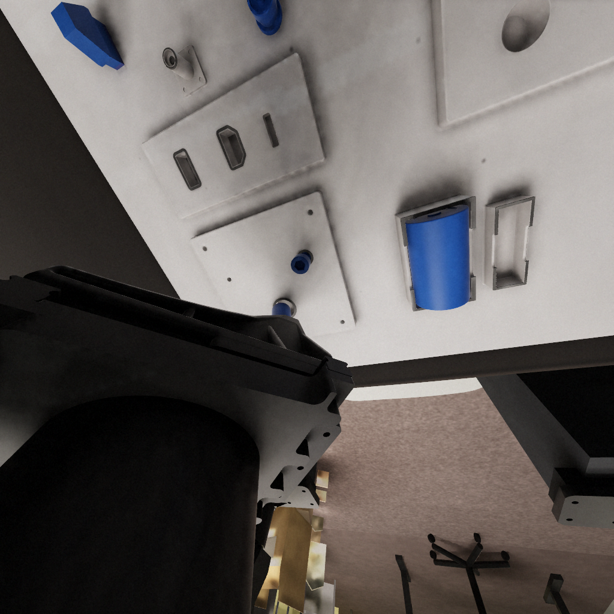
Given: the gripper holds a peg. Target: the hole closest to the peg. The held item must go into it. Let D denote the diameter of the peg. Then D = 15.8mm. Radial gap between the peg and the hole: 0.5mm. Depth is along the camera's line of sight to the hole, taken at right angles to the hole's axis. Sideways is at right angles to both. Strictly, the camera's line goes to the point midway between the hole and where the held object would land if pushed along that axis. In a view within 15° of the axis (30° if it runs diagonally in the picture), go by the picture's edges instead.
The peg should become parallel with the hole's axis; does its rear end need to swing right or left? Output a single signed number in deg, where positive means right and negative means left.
-14
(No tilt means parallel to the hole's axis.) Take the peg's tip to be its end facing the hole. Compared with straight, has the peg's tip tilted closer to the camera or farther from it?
Farther from the camera.
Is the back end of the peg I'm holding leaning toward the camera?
Yes.
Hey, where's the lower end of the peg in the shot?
(281,310)
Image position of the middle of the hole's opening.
(284,308)
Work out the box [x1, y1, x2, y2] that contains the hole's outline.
[275, 299, 294, 317]
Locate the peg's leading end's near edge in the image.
(285,303)
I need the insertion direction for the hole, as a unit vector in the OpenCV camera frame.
[0.17, -0.47, 0.87]
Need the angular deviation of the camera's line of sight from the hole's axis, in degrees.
33
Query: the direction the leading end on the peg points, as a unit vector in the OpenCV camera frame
[-0.12, -0.44, 0.89]
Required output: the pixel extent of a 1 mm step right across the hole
1.2
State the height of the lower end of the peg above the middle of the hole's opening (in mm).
4.8
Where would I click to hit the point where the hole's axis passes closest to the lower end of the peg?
(283,311)
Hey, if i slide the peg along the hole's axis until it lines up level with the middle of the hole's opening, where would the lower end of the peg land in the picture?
(282,308)
